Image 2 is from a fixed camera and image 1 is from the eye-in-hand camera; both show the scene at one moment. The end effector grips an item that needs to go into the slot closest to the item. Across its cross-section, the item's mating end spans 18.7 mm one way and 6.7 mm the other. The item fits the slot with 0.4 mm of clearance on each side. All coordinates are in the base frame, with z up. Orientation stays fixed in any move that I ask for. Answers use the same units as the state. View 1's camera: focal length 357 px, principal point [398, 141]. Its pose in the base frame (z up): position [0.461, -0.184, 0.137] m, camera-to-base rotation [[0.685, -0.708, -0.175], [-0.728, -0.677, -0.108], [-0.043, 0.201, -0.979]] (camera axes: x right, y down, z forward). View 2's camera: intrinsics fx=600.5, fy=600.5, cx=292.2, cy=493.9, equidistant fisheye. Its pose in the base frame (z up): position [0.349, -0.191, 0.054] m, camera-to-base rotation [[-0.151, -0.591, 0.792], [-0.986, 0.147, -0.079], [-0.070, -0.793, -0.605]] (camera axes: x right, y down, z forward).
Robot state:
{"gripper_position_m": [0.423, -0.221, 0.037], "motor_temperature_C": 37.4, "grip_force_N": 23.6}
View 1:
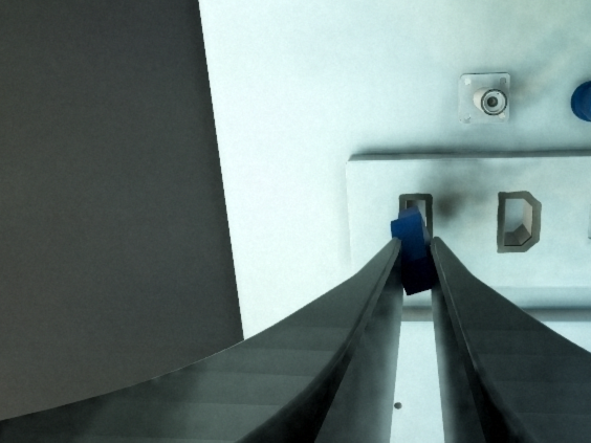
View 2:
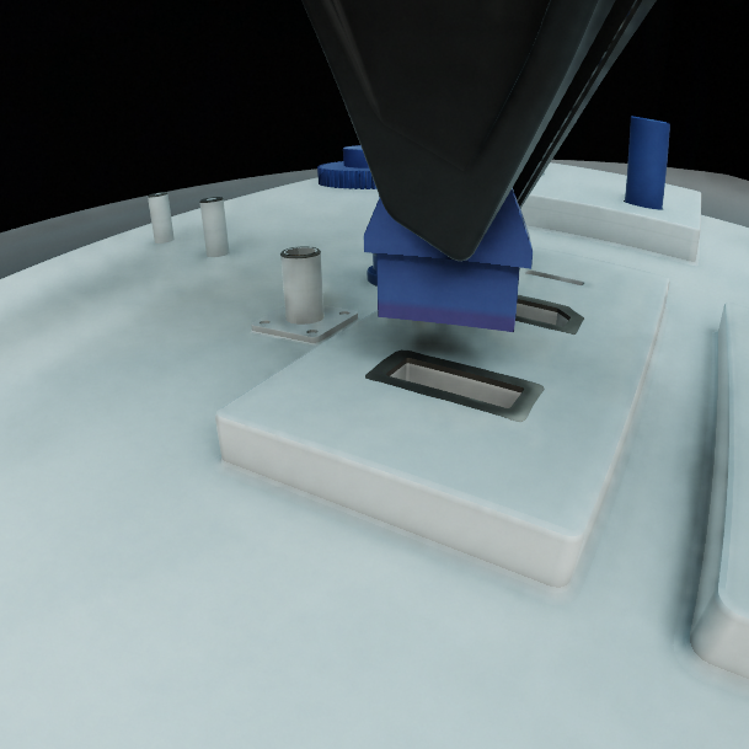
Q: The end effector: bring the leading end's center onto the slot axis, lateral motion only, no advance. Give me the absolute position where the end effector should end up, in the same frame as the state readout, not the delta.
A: [0.421, -0.222, 0.037]
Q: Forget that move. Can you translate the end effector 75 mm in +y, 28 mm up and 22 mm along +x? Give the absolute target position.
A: [0.445, -0.146, 0.065]
